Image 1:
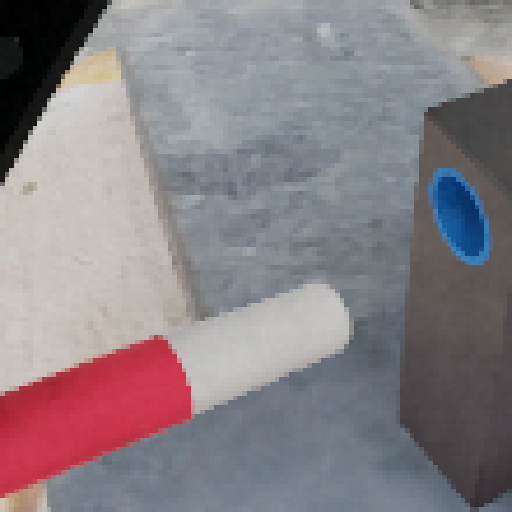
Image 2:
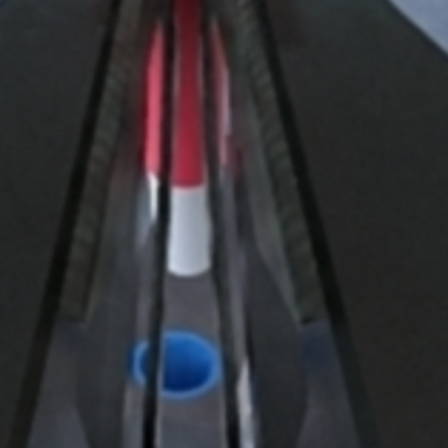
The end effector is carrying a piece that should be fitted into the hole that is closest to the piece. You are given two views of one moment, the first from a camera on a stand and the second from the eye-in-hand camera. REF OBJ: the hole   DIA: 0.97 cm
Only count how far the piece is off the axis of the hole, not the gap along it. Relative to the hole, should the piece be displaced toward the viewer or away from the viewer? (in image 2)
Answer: Toward the viewer
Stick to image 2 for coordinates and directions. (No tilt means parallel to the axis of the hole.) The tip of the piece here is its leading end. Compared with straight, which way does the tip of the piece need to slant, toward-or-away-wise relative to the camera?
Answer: Toward the camera
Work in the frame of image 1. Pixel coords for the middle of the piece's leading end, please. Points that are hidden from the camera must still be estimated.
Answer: (334, 314)
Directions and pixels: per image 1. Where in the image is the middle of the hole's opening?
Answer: (459, 216)
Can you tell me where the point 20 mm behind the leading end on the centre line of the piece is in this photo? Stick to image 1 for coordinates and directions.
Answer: (174, 377)
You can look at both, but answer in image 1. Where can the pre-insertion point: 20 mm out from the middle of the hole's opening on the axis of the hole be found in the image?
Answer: (305, 283)
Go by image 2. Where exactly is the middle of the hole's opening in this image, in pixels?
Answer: (176, 364)
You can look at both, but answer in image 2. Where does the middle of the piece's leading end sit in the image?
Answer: (187, 254)
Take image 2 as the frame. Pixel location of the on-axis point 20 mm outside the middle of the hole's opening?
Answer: (186, 272)
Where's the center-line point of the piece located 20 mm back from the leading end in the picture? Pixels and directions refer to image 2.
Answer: (185, 160)
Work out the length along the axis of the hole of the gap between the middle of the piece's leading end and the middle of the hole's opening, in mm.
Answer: 17.0 mm
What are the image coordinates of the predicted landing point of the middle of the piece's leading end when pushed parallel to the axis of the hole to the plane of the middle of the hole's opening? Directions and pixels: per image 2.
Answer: (179, 332)
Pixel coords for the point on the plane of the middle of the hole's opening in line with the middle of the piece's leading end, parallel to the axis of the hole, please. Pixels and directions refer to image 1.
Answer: (459, 257)
